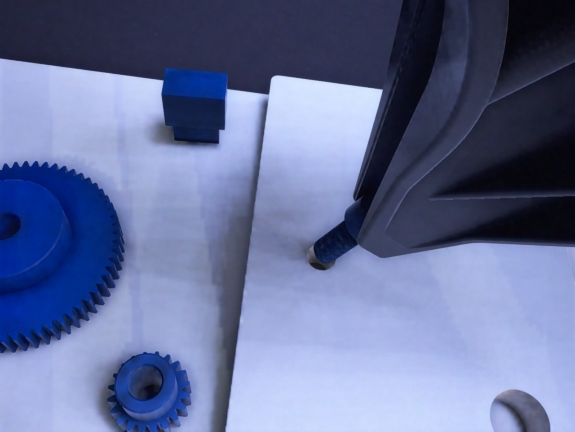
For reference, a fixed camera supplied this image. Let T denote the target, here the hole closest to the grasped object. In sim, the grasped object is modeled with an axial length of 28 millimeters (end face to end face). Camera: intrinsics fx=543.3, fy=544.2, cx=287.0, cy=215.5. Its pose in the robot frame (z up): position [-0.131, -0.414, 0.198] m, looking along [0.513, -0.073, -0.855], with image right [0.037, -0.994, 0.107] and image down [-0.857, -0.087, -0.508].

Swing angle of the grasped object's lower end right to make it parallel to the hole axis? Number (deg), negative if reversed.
22
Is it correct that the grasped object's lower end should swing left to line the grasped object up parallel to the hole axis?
No
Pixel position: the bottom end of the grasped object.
(323, 252)
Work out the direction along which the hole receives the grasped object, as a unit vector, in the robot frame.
[0.00, 0.00, -1.00]
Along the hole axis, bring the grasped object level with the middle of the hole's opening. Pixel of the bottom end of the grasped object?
(321, 256)
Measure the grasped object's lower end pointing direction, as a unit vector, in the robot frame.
[0.00, 0.40, -0.92]
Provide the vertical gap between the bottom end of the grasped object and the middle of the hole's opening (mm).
3.0 mm
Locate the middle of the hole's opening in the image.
(321, 256)
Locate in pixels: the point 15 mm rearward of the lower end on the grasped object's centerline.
(351, 232)
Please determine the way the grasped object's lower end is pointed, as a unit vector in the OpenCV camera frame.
[-0.49, 0.43, 0.76]
